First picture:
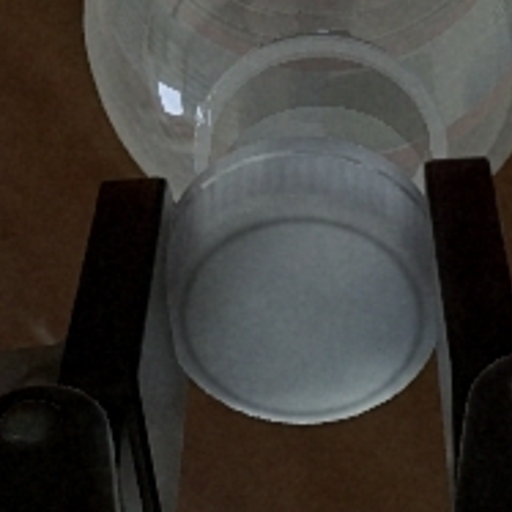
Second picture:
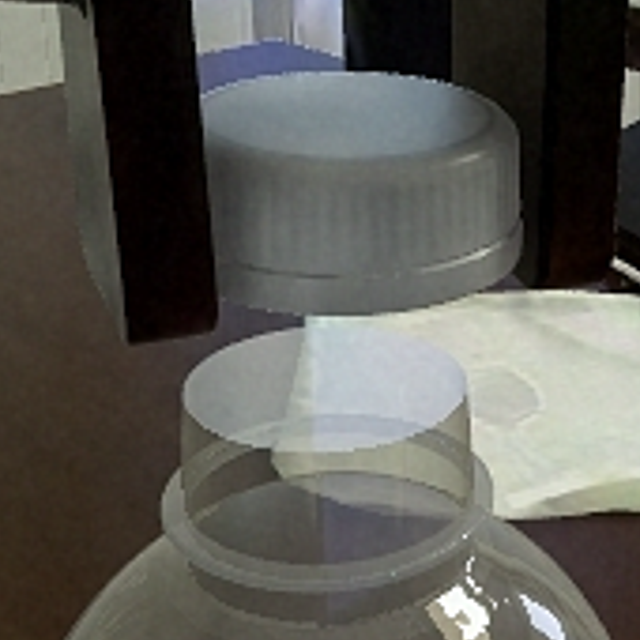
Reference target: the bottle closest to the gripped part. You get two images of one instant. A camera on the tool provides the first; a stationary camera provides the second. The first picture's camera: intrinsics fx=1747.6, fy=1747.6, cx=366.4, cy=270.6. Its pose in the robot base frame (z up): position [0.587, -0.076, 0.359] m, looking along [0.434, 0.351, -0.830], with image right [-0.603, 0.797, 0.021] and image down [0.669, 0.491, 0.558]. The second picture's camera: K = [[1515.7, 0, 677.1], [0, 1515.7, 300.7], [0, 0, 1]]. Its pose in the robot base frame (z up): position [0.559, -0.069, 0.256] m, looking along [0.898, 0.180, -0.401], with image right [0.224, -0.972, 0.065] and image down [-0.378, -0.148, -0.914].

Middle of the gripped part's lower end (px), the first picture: (303, 254)
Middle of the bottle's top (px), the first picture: (320, 202)
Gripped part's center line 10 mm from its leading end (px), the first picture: (302, 310)
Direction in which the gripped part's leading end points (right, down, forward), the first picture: [-0.02, -0.56, 0.83]
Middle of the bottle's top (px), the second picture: (327, 383)
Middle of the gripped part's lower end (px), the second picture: (349, 247)
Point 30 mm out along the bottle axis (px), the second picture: (317, 51)
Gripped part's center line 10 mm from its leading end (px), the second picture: (347, 133)
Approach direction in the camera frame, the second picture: [-0.06, 0.91, 0.40]
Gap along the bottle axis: 13.6 mm
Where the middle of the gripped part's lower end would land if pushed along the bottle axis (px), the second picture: (352, 391)
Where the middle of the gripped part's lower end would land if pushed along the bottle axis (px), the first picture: (304, 186)

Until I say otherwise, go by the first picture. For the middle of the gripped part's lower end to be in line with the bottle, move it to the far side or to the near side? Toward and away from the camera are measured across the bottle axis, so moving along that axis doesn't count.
Far side

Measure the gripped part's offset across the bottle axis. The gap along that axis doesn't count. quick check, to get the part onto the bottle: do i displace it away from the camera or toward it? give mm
away from the camera, 2.0 mm

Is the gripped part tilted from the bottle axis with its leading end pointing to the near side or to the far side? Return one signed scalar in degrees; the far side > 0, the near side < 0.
0
